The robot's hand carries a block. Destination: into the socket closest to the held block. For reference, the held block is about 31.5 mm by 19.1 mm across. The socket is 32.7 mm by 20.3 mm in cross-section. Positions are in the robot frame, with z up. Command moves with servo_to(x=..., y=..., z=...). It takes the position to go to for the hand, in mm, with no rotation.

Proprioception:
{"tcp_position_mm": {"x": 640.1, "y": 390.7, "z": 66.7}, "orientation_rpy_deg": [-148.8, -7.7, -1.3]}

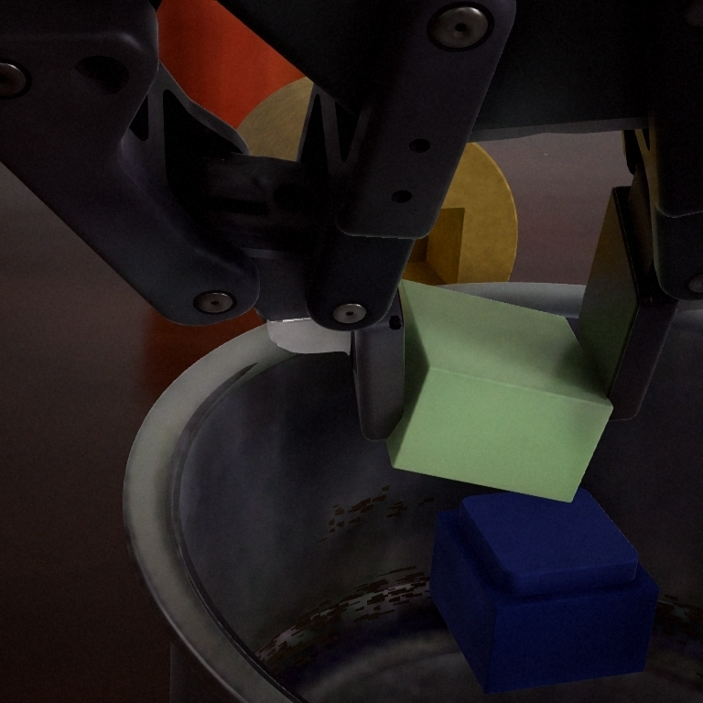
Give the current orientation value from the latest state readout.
[-148.8, -7.7, -1.3]
